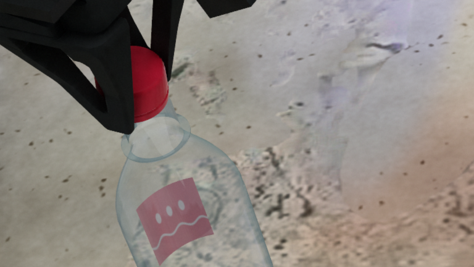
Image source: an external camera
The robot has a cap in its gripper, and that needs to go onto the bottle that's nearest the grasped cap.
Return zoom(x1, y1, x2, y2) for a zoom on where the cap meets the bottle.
zoom(70, 40, 190, 160)
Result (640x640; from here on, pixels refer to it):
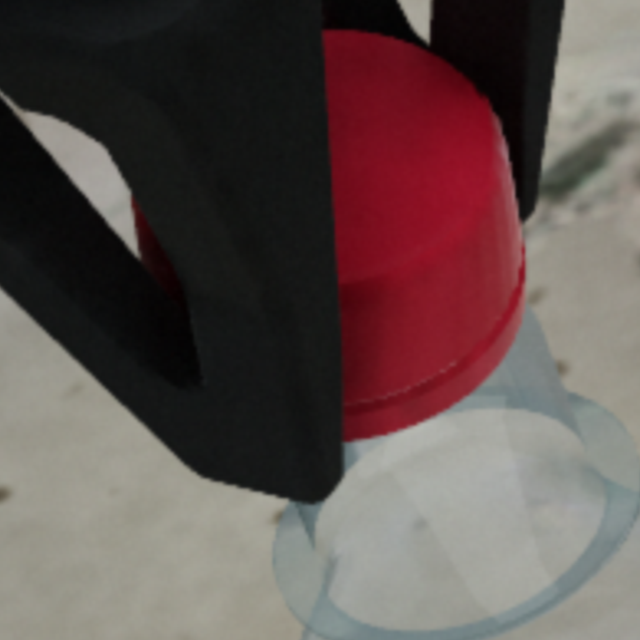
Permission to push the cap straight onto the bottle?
Not yet. Tilt the cap's top 8.6 degrees left and 11.2 degrees away from the camera, pivoting on its lower end. Move the cap 3 mm right and 3 mm toward the camera. Then push it straight on.
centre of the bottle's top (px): (401, 374)
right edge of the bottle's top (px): (540, 320)
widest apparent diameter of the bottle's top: 294 px
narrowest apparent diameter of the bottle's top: 176 px
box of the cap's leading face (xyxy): [152, 166, 526, 444]
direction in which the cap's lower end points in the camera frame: [0.05, 0.66, 0.75]
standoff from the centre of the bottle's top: 7 mm
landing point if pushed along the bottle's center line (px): (364, 366)
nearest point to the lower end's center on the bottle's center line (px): (376, 310)
